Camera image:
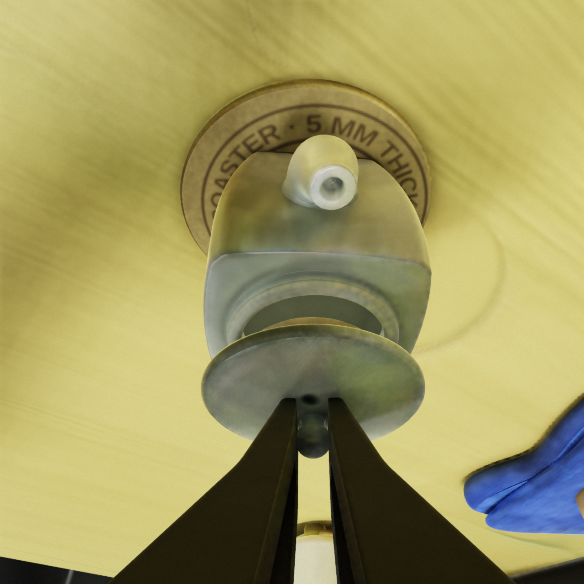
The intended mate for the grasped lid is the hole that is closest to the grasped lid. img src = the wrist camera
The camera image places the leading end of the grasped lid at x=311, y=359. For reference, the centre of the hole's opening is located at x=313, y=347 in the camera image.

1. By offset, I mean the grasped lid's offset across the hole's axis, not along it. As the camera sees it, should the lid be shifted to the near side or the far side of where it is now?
the far side

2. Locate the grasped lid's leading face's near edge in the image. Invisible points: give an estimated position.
x=310, y=315

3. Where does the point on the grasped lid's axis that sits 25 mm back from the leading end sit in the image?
x=313, y=449

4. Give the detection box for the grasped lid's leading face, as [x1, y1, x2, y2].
[242, 315, 380, 395]

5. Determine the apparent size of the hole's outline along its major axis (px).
146 px

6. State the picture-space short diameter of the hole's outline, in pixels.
91 px

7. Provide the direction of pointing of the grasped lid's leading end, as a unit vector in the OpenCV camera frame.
[0.01, -0.73, 0.68]

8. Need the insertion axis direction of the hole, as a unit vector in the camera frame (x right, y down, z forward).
[0.01, -0.71, 0.70]

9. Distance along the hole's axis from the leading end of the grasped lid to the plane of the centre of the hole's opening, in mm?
7 mm

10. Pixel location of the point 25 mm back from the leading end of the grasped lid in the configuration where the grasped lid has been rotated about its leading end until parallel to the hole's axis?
x=313, y=447

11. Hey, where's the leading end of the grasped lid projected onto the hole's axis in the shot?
x=313, y=366

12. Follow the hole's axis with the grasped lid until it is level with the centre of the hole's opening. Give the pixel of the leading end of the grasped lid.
x=310, y=340
